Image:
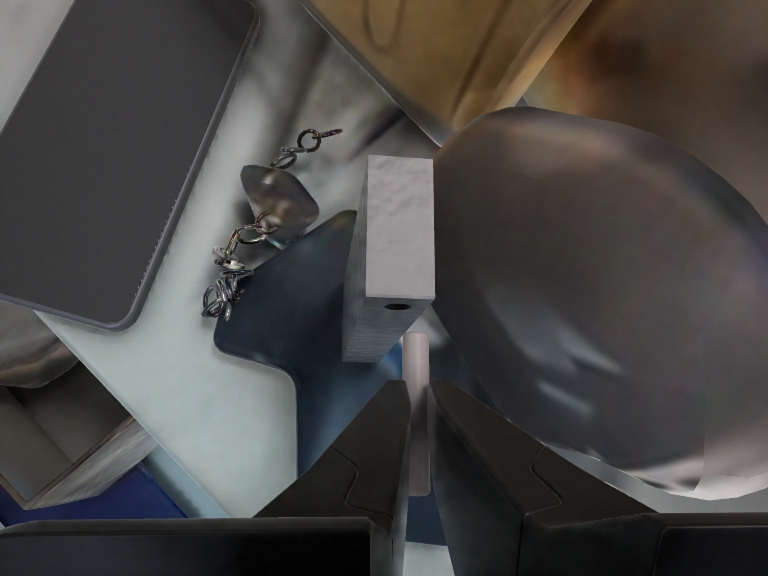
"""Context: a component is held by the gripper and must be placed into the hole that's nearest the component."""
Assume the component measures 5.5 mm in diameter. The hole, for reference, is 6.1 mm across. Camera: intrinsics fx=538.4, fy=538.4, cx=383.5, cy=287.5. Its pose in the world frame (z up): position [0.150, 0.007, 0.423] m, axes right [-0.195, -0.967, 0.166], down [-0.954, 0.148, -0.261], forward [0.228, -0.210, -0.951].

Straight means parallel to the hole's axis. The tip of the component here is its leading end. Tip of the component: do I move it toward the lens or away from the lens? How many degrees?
Away from the lens, 4.3°
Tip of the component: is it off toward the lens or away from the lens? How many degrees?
Toward the lens, 4.3°
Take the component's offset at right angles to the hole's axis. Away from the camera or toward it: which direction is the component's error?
Toward the camera.
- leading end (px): x=415, y=332
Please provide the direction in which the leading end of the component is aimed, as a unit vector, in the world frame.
[0.98, -0.19, 0.07]
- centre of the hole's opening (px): x=397, y=306
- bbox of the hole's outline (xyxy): [383, 303, 411, 310]
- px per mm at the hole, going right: 4.5
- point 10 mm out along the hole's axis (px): x=397, y=351
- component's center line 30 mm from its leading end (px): x=416, y=479
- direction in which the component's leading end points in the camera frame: [0.01, -0.98, 0.19]
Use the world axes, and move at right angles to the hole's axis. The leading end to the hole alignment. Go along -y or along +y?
+y
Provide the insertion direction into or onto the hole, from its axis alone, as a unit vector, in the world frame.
[0.98, -0.21, 0.00]
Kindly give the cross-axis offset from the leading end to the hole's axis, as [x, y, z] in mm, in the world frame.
[0.7, 3.2, -3.0]
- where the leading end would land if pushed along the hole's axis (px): x=415, y=304
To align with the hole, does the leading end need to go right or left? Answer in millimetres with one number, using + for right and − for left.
-3.9
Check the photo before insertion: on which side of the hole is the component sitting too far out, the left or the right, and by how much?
The right, 3.9 mm
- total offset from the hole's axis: 4.5 mm
